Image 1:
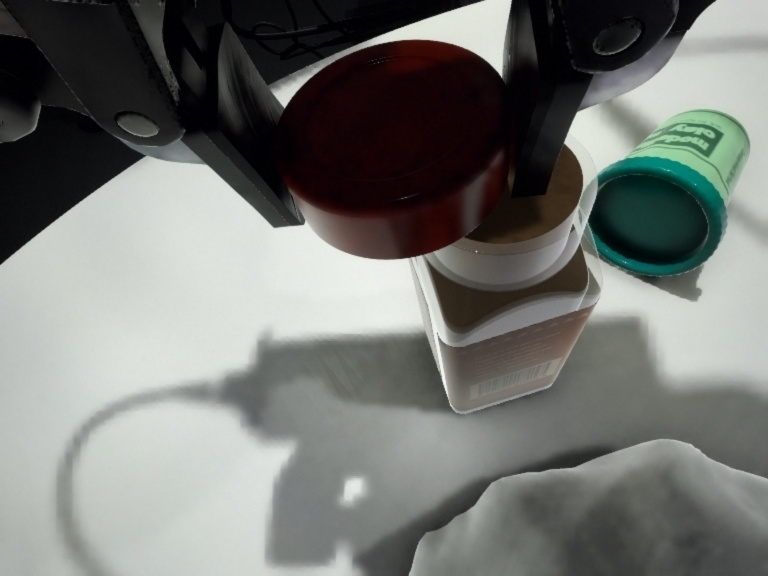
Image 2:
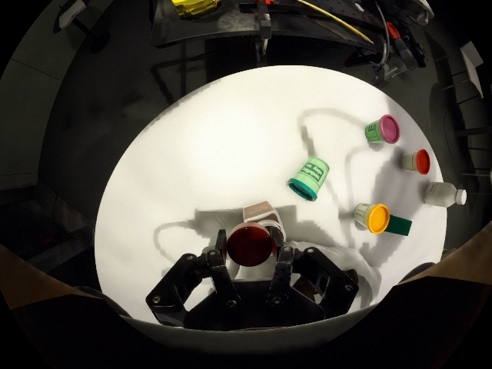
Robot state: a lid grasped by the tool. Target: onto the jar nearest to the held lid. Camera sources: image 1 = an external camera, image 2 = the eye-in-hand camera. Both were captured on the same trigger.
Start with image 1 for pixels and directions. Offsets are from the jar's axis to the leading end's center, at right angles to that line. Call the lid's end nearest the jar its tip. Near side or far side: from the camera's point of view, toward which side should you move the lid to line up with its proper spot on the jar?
Near side
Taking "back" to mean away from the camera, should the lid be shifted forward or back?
forward
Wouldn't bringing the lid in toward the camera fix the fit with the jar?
Yes
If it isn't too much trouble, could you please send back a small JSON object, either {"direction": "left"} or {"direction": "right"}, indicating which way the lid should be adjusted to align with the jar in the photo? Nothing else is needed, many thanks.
{"direction": "right"}
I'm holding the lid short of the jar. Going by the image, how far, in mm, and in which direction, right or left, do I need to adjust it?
20.6 mm, right
